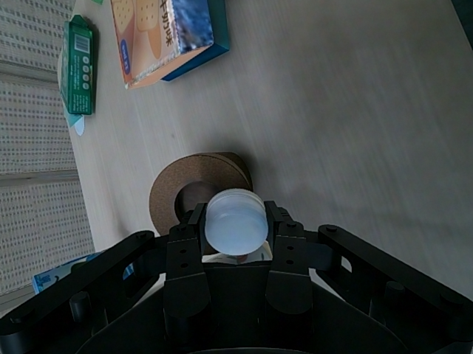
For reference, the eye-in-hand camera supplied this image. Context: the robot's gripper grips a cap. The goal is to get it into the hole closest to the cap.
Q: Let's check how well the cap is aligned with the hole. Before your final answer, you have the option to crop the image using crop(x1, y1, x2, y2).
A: crop(100, 90, 340, 330)
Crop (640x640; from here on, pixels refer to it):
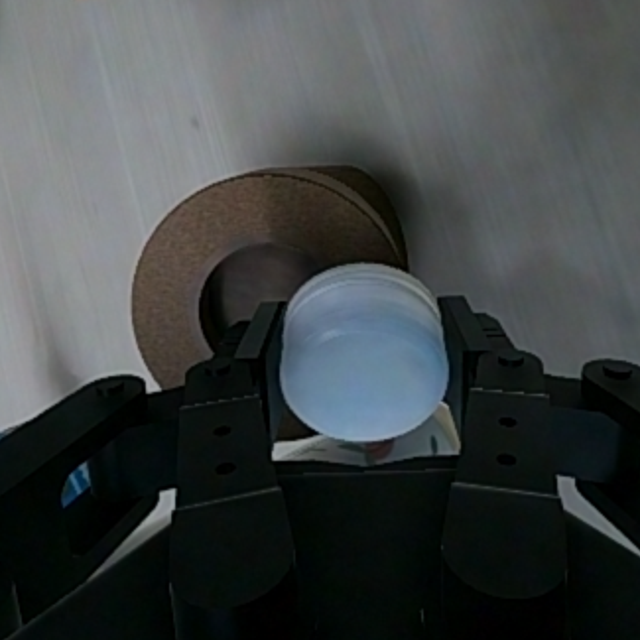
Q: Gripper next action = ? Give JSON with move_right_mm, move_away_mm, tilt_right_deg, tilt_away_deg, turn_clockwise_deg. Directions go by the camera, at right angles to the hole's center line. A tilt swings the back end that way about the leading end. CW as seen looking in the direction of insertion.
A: {"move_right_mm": -26.2, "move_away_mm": 10.1, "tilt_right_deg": -6, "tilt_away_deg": -19, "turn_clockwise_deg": 0}
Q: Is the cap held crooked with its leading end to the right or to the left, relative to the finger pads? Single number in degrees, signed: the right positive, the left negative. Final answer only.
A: 0
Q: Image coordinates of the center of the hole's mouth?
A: [270, 313]
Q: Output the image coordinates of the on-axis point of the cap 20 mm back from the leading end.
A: [364, 383]
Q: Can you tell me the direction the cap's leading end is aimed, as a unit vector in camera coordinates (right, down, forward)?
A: [-0.03, -0.48, 0.88]
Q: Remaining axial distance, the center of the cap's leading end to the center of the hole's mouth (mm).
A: 24.7 mm
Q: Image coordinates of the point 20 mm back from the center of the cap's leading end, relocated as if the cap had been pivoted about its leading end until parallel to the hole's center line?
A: [363, 357]
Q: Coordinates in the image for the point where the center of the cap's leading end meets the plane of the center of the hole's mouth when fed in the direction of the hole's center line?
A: [362, 303]
